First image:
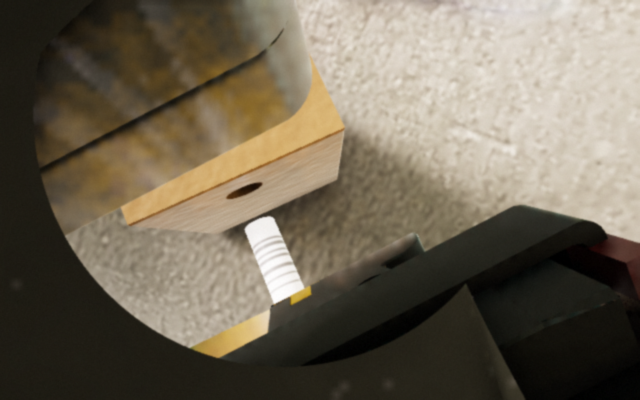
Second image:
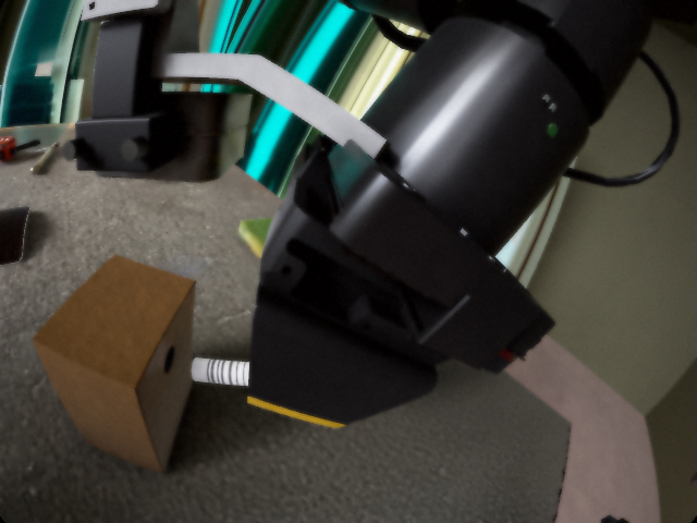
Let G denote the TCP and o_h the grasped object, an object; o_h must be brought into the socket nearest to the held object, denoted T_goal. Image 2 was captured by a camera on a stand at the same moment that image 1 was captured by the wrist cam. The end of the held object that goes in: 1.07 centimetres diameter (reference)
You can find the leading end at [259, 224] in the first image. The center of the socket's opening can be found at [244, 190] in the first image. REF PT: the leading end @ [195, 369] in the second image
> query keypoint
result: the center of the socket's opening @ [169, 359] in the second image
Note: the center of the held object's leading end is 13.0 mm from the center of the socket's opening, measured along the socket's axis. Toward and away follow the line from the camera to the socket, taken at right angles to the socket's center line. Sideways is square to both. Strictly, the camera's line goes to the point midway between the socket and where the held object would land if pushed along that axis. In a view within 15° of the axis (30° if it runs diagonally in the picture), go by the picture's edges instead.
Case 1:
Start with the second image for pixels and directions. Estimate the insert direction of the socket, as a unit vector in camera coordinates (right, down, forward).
[-0.94, -0.26, -0.23]

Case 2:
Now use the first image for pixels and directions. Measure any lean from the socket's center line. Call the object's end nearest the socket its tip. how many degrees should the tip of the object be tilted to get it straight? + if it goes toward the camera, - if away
+14°

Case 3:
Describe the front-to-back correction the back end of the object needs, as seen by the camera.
Leaning away from the camera

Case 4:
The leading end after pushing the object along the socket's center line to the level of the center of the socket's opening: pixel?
[245, 191]

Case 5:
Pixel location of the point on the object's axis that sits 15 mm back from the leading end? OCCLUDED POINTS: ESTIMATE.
[275, 263]

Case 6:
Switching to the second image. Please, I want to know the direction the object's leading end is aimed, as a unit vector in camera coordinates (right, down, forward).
[-0.99, -0.04, -0.15]

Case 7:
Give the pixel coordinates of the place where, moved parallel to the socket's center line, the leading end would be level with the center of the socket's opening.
[169, 361]

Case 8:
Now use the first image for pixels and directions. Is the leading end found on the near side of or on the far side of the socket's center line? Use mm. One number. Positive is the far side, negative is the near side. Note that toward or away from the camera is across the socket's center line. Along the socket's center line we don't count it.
0.8

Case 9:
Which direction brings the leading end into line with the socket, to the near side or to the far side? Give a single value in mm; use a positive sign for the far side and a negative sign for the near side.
-0.8

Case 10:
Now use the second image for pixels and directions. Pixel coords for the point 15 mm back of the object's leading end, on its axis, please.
[226, 372]

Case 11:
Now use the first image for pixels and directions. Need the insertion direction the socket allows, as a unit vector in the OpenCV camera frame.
[-0.41, -0.90, 0.12]

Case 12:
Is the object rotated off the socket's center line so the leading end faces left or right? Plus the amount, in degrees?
1° right

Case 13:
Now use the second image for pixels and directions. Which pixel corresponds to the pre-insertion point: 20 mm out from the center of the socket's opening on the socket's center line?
[210, 372]

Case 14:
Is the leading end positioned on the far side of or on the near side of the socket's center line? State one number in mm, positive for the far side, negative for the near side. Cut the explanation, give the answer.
0.6
